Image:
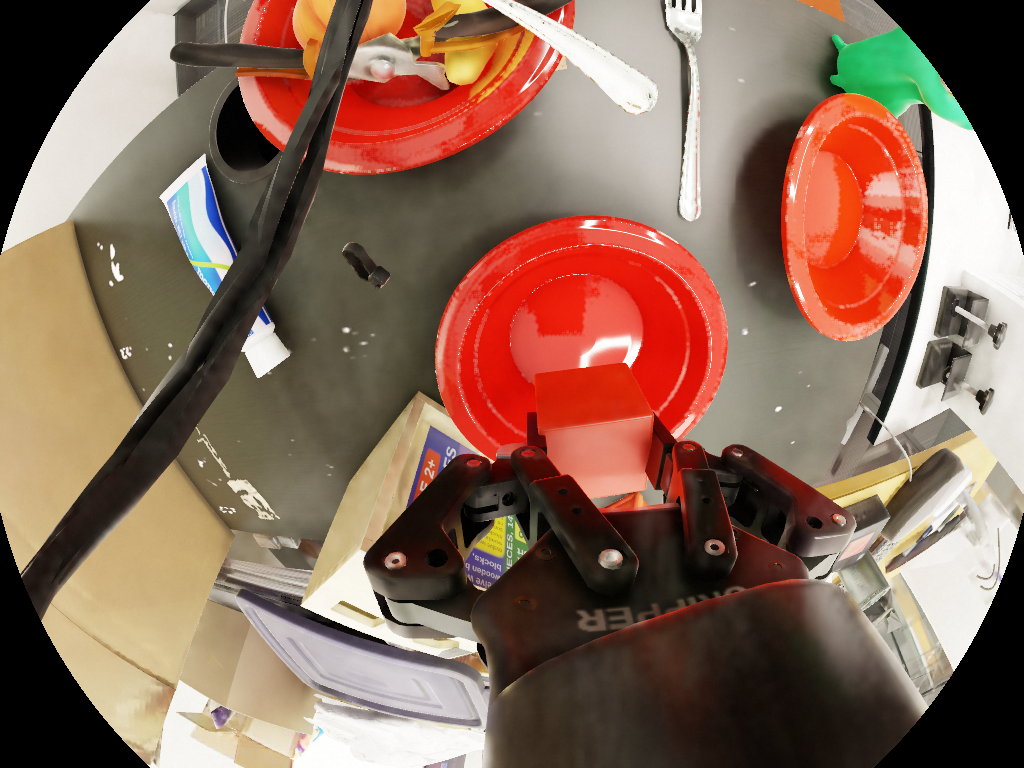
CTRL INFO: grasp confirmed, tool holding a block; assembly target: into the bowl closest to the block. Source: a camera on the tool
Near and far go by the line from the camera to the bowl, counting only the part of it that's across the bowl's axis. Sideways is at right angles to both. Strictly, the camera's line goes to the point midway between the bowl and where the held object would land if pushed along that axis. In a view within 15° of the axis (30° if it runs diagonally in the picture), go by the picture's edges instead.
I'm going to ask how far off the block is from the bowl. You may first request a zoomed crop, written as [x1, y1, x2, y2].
[240, 110, 800, 670]
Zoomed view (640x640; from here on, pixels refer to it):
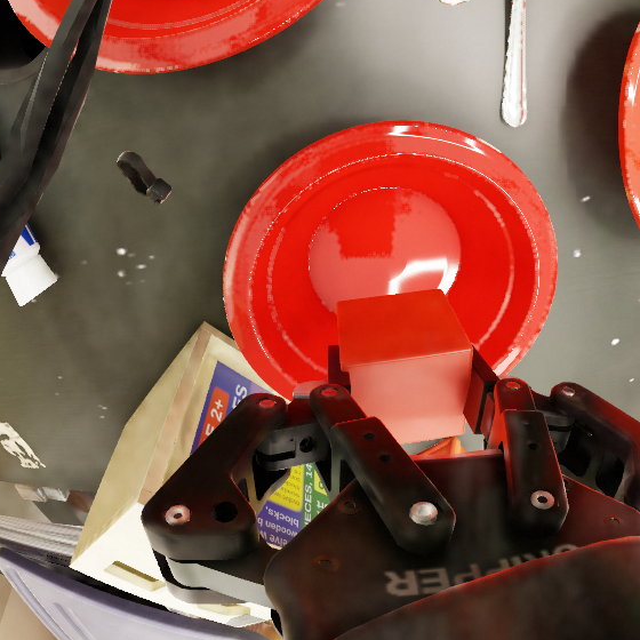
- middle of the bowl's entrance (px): x=400, y=305
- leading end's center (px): x=392, y=336
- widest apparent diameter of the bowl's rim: 289 px
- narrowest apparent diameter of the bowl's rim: 249 px
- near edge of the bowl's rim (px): x=356, y=163
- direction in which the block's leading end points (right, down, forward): [0.01, -0.51, 0.86]
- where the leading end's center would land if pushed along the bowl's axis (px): x=386, y=312
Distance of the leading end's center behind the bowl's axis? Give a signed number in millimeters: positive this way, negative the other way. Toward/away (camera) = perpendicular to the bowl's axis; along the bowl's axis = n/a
+1
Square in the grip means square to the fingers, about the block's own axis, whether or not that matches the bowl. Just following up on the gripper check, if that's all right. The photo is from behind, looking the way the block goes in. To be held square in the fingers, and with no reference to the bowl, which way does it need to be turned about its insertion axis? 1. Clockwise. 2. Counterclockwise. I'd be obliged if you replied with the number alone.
1
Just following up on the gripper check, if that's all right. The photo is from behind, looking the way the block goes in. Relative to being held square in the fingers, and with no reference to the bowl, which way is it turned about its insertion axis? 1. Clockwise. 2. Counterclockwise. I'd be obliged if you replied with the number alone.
2
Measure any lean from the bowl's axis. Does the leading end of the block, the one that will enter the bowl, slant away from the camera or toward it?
away
